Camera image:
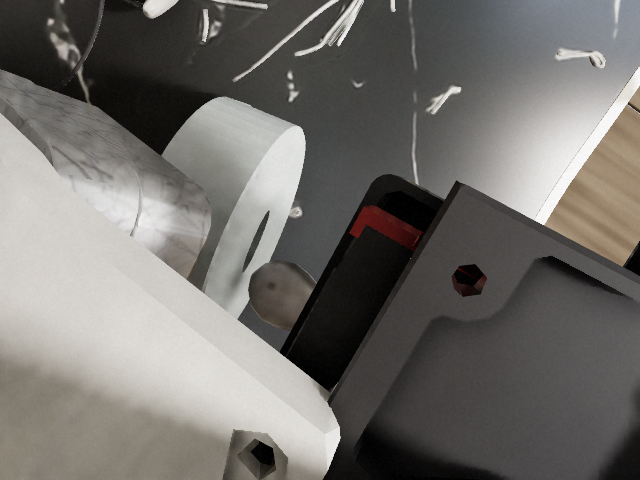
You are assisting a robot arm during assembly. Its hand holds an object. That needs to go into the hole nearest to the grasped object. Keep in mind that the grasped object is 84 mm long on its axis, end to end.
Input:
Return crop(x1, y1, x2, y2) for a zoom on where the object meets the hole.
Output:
crop(150, 170, 340, 360)
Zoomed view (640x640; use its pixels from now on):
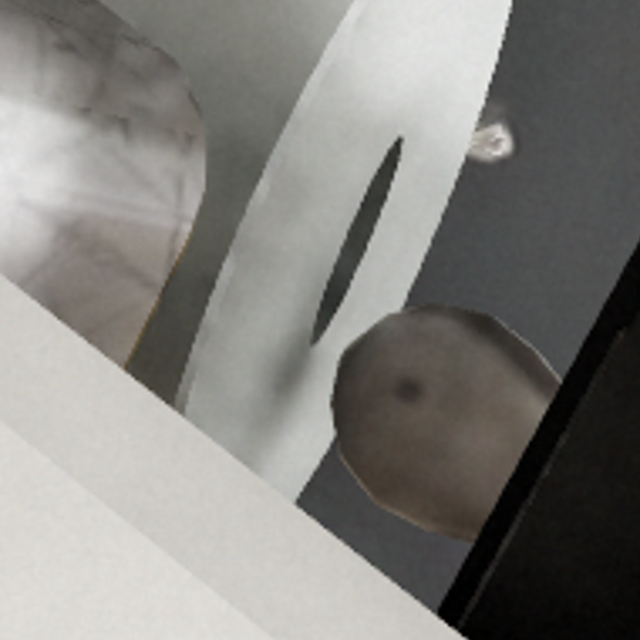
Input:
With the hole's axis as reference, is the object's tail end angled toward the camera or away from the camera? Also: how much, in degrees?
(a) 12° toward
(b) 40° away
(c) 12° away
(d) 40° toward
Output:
a
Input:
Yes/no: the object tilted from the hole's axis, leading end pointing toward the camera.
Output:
No
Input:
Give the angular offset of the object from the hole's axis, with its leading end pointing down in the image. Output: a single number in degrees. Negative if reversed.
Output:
-9
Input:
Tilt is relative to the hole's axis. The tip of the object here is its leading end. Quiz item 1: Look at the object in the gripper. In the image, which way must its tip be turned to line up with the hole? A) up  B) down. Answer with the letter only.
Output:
B
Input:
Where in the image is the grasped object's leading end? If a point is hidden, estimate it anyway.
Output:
[349, 354]
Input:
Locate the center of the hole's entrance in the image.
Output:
[357, 241]
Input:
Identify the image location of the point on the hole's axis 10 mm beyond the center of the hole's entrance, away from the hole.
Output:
[468, 289]
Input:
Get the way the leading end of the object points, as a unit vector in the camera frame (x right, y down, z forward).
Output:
[-0.80, -0.50, 0.32]
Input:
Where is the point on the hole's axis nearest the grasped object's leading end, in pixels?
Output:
[394, 257]
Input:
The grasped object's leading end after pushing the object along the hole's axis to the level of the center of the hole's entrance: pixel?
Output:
[311, 337]
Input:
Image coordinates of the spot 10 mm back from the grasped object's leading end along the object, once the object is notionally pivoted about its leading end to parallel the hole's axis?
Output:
[461, 404]
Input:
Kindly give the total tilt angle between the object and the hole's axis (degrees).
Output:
15°
